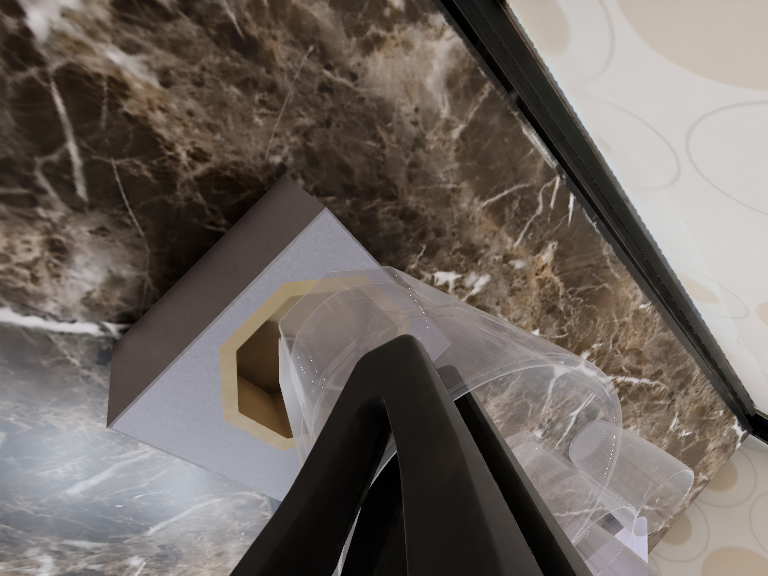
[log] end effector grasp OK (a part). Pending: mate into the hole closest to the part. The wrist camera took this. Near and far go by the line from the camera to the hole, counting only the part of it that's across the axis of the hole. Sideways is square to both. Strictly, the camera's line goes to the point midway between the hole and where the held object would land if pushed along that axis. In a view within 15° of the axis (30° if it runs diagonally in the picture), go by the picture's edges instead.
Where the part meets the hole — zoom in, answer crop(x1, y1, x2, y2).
crop(170, 246, 500, 576)
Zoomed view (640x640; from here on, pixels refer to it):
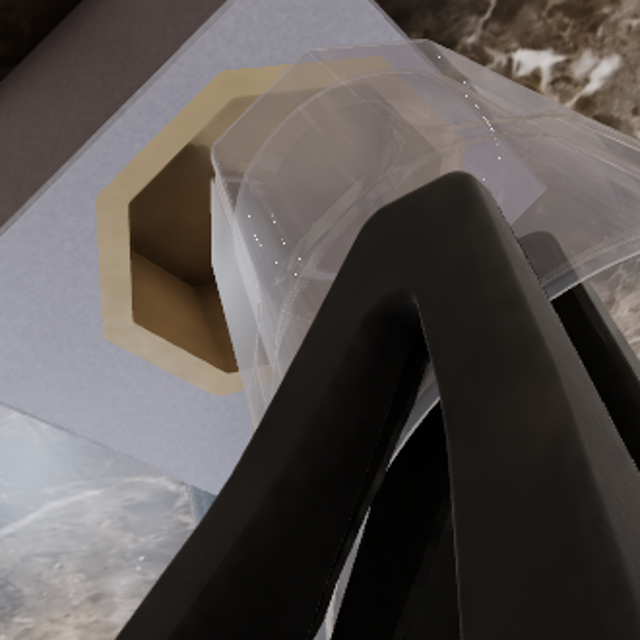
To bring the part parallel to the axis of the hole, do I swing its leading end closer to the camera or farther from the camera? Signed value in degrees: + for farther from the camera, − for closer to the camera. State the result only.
-3
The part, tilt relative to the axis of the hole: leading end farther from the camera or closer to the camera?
farther
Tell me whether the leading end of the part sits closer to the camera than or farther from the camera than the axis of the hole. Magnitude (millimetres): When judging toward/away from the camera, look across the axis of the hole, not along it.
closer, 5.7 mm
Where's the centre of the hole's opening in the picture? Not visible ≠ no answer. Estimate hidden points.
x=295, y=234
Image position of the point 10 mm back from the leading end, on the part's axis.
x=377, y=204
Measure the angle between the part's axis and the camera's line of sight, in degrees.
36 degrees
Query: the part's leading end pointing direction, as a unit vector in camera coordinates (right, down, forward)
[-0.42, -0.36, 0.83]
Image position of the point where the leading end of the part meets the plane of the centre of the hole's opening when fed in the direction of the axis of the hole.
x=349, y=170
